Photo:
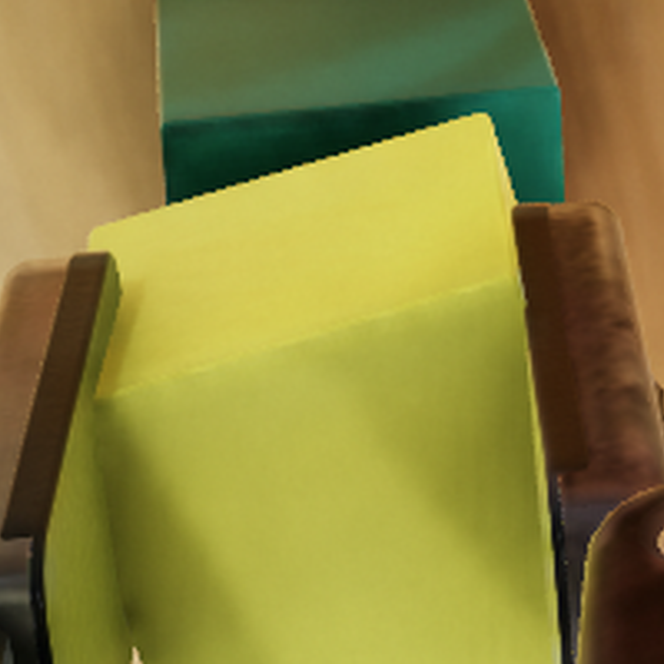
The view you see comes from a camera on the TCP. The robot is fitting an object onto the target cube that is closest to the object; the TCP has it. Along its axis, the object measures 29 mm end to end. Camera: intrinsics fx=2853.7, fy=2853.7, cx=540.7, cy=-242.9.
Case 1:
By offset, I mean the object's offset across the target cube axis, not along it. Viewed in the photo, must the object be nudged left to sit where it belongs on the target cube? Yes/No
No

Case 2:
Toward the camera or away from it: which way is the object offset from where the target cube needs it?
Toward

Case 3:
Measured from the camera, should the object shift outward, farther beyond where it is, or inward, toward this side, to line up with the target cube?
Outward

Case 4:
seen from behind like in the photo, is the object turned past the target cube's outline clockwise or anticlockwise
anticlockwise

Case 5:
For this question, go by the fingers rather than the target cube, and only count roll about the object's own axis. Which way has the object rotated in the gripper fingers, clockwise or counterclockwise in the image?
Counterclockwise

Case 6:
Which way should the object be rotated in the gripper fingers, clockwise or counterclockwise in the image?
Clockwise

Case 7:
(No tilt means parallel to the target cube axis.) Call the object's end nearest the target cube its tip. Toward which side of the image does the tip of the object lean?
Right

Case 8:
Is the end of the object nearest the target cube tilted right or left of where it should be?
right

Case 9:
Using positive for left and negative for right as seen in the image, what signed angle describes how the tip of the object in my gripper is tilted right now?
-3°

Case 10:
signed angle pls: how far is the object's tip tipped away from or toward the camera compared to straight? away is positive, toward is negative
+6°
